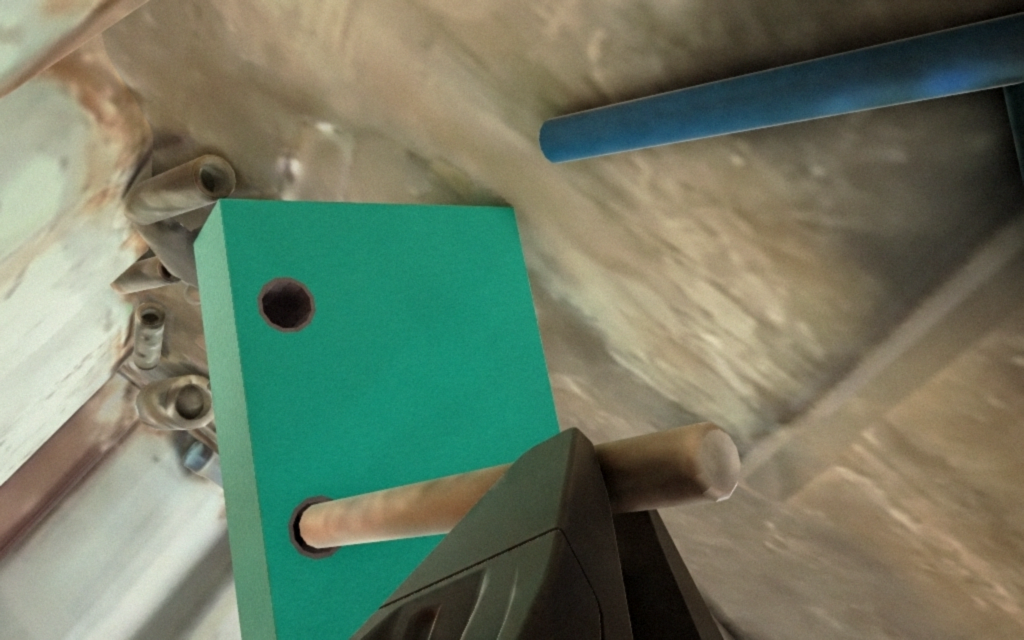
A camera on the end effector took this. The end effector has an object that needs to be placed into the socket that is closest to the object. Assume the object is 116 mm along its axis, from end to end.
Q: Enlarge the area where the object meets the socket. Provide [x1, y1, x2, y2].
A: [200, 380, 410, 590]
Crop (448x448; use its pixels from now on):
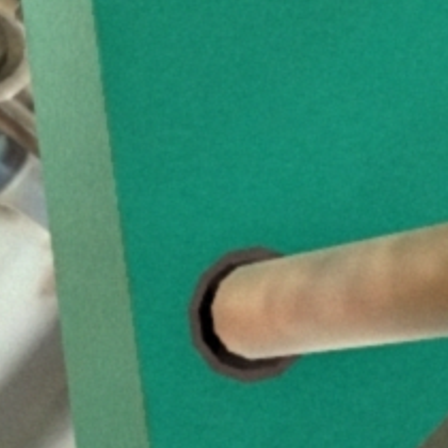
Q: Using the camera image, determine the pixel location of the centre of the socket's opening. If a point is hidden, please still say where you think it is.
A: [253, 313]
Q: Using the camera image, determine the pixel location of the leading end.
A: [250, 311]
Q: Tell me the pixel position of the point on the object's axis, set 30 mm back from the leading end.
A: [386, 289]
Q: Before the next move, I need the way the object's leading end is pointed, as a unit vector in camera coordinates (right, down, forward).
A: [-0.61, 0.26, 0.74]
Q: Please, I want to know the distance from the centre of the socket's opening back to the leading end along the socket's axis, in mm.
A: 22.8 mm
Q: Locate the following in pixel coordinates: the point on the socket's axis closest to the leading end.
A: [320, 301]
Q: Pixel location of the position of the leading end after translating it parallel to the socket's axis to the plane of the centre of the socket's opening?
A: [189, 323]
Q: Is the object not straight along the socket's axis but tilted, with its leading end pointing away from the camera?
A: no
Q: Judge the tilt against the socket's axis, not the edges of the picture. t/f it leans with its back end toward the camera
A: false
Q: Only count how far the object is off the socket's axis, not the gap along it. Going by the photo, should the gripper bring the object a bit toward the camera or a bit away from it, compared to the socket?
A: A bit away from the camera, 8.0 mm.
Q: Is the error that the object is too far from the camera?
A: No
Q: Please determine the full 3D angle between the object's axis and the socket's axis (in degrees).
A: 7°
